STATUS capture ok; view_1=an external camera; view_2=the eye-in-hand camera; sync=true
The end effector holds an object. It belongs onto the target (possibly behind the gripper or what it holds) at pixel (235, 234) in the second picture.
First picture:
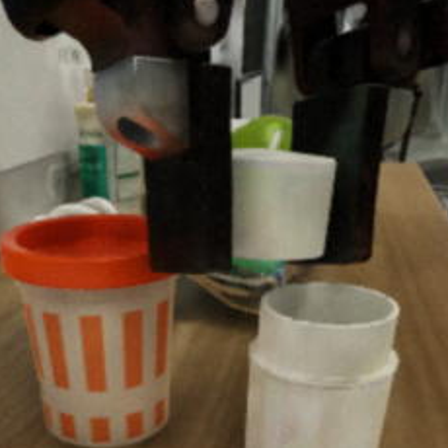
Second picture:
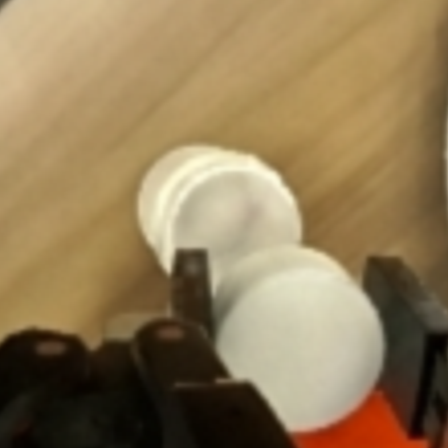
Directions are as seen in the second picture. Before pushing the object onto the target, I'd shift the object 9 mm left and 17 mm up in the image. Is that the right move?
No. Tilt the object's tail end 7° right and 3° up in the image, pivoting on its leading end. Then make that move, and guide it straight on.

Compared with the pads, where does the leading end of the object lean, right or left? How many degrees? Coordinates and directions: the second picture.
0°
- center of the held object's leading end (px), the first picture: [249, 249]
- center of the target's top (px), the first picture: [327, 301]
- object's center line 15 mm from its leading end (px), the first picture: [257, 178]
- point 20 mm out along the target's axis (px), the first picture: [339, 208]
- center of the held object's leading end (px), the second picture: [283, 321]
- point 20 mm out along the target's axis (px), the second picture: [258, 251]
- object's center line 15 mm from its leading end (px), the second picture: [296, 346]
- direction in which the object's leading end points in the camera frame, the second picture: [-0.02, -0.28, 0.96]
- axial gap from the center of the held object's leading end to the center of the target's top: 10 mm
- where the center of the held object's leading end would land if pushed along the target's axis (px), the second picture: [271, 309]
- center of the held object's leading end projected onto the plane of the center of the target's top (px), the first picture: [247, 290]
